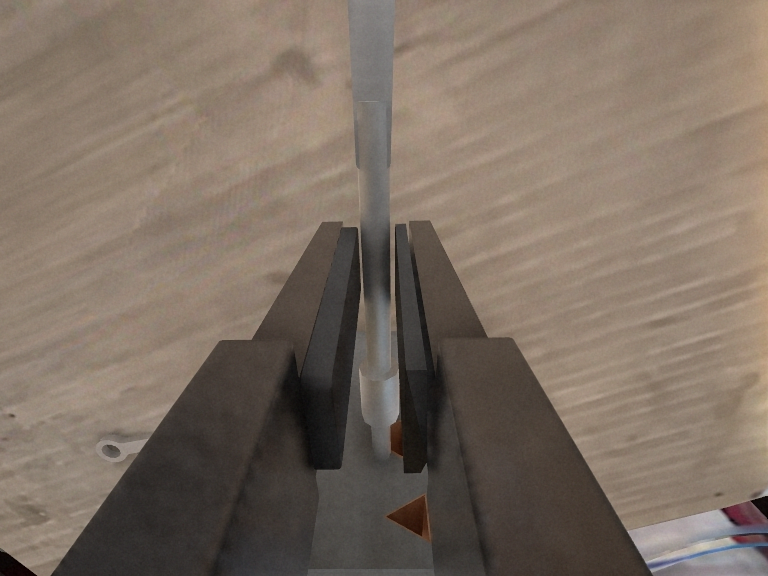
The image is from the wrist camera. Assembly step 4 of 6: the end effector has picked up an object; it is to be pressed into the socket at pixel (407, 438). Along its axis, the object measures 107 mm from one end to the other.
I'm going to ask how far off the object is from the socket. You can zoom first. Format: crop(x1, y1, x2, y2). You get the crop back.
crop(270, 330, 510, 570)
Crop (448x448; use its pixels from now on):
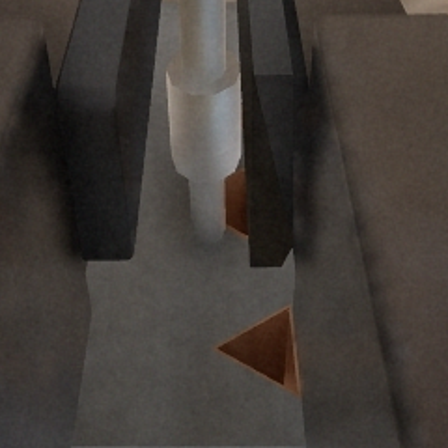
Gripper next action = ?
Swing the object's back end 6° away from the camera, pivoting on its leading end. Move the object 7 mm right and 7 mm away from the camera. Then push it straight in.
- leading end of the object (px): (208,228)
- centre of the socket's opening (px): (256,201)
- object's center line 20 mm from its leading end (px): (205,128)
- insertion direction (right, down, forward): [0.00, 0.91, 0.41]
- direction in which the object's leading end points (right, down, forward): [0.01, 0.87, 0.50]
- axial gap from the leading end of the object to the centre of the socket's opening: 1 mm
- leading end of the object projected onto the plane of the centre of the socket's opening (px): (208,235)
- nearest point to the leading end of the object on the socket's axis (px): (257,194)
